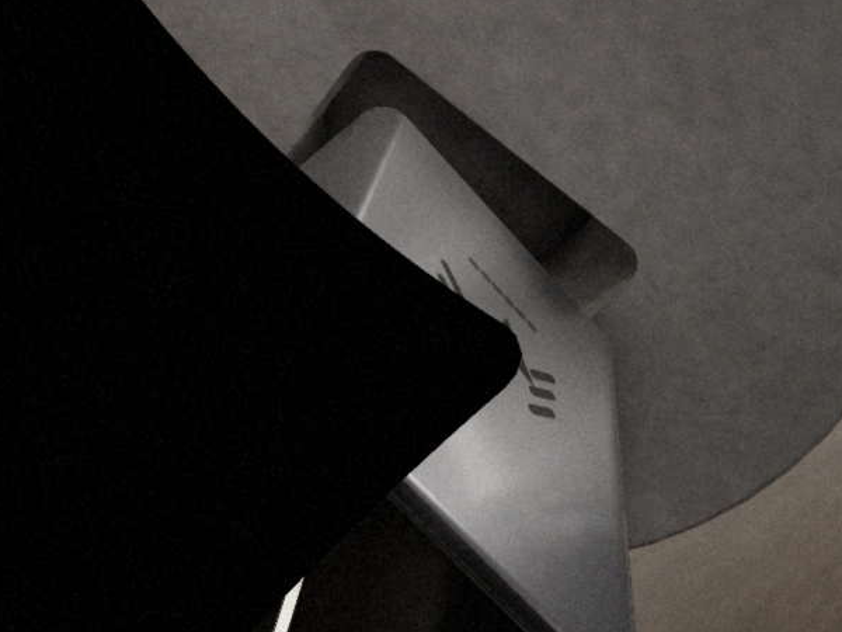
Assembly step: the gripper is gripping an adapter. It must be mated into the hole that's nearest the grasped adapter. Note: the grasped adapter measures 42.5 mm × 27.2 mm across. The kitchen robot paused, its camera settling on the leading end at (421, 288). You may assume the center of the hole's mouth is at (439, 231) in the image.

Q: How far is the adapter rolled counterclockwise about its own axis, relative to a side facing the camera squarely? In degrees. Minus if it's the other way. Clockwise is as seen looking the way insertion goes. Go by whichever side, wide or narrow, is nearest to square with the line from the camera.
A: -36
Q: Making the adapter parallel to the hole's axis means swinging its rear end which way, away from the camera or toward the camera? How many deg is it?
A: 0°
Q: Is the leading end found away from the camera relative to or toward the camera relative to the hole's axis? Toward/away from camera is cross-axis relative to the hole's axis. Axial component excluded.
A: Away
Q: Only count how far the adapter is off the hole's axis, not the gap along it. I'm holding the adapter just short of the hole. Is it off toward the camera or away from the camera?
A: It's off away from the camera.
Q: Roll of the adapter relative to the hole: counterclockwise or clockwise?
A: Clockwise
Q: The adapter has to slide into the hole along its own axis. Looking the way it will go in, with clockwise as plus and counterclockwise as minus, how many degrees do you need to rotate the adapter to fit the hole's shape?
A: -11°
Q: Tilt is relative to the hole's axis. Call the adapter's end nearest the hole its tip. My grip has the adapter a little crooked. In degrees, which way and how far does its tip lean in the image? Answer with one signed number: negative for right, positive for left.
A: 3°
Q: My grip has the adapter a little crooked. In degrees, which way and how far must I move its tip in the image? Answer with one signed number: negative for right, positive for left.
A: -3°
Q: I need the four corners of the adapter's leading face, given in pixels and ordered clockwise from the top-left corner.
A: (226, 227), (386, 90), (623, 352), (451, 455)
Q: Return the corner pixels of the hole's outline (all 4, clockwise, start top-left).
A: (368, 37), (651, 261), (500, 400), (245, 203)
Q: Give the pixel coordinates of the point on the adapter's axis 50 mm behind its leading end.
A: (340, 606)
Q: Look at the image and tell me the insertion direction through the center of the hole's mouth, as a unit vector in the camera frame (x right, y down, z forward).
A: [0.25, -0.42, 0.87]
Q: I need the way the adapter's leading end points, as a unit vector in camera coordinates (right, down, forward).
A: [0.20, -0.44, 0.88]
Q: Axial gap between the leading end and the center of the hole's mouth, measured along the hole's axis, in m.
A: 0.0100 m
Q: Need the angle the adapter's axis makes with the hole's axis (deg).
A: 3°
